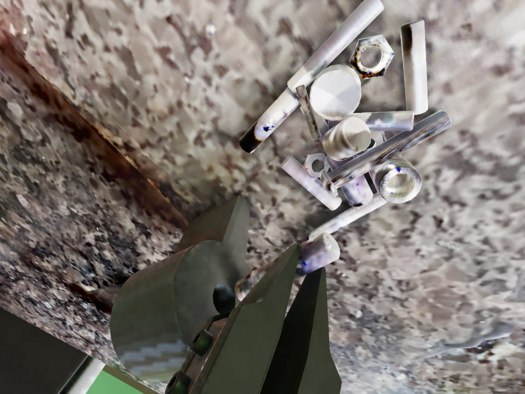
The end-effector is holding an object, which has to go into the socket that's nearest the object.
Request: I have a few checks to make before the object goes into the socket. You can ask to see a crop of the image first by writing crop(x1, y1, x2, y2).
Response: crop(200, 250, 300, 350)
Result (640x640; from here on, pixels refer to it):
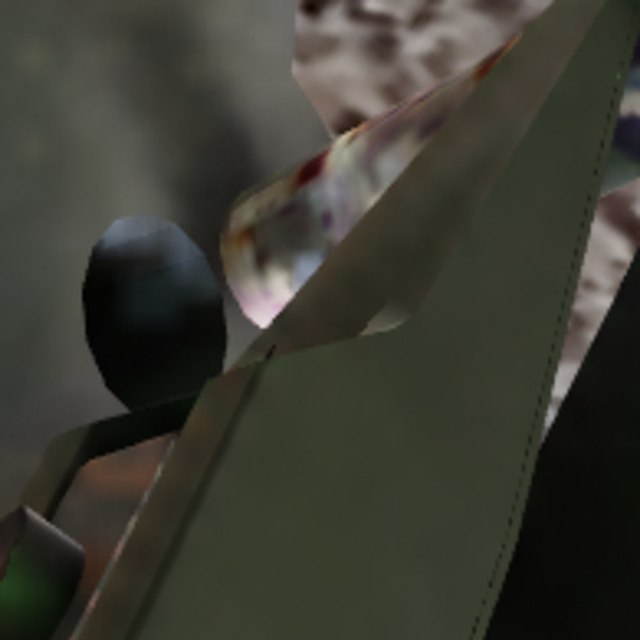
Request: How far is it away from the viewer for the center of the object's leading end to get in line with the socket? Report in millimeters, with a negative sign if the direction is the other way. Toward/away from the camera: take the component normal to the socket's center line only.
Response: -9.7
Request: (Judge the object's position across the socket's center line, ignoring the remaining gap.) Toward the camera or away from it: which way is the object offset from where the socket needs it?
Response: Away
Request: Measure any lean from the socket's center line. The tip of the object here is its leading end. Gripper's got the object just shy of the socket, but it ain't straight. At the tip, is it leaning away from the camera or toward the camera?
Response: Away
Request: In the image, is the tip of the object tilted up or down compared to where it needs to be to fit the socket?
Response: down
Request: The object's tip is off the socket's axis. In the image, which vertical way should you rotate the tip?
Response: Up
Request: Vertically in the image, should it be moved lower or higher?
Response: Lower
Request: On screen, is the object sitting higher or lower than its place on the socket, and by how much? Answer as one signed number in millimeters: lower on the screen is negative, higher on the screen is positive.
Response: +0.8 mm
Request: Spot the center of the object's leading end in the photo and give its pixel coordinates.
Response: (273, 266)
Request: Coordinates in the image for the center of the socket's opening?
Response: (157, 317)
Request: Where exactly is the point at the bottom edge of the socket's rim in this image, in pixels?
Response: (184, 423)
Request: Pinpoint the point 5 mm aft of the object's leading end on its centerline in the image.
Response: (325, 238)
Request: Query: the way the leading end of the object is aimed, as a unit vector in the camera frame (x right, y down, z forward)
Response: [-0.69, 0.51, 0.52]
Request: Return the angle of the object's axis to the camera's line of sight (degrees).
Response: 46.2°
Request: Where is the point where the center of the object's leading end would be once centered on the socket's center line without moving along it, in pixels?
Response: (177, 310)
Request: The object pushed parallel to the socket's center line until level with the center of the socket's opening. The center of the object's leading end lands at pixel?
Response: (254, 272)
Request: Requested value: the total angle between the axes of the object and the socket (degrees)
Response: 9.1°
